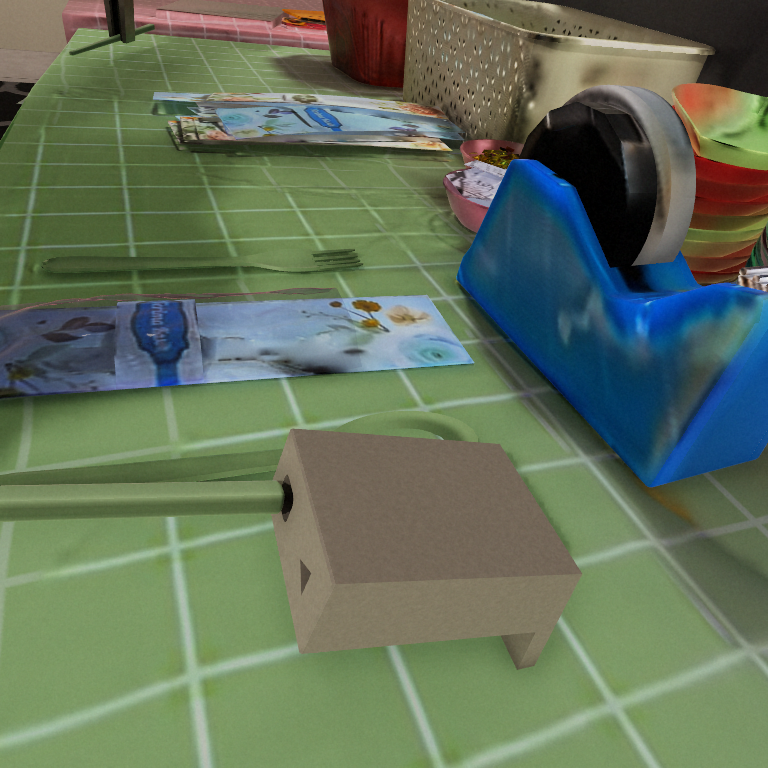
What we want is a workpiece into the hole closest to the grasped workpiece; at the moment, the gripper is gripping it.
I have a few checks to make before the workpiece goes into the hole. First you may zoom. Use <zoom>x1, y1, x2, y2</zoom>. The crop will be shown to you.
<zoom>160, 390, 330, 560</zoom>
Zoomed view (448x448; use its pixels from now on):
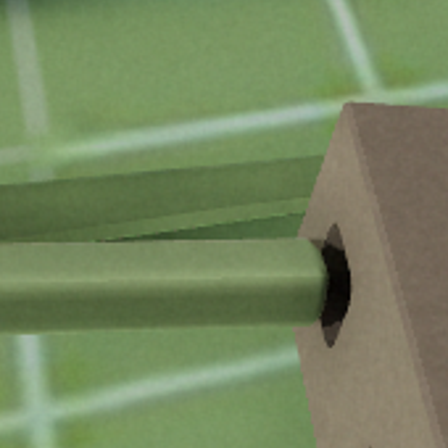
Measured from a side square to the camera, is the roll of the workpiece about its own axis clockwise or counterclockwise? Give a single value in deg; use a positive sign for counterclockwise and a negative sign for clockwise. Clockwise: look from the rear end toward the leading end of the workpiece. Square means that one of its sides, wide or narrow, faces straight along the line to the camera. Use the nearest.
-34.2
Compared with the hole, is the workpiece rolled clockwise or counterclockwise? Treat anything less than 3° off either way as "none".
counterclockwise
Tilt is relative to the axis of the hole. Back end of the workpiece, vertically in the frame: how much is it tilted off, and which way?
2.7°, down
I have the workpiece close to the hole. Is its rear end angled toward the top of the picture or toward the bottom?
Bottom
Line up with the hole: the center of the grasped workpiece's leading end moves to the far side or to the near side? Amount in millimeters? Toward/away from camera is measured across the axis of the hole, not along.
far side, 0.1 mm
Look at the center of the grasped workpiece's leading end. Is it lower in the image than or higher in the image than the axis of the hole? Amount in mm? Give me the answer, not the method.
higher, 0.3 mm
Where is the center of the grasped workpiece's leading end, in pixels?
x=319, y=281
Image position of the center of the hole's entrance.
x=332, y=285
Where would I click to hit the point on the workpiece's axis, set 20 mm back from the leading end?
x=79, y=287
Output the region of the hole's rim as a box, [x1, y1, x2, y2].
[313, 223, 351, 347]
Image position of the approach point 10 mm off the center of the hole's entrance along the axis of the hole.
x=218, y=282
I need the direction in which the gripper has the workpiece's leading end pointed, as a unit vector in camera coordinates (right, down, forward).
[0.91, 0.05, 0.41]
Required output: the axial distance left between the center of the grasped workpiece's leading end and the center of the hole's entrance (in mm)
1.2 mm
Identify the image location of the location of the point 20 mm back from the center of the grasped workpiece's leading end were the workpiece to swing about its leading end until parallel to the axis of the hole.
x=82, y=275
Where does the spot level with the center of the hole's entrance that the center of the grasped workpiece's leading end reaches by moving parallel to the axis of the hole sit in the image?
x=332, y=281
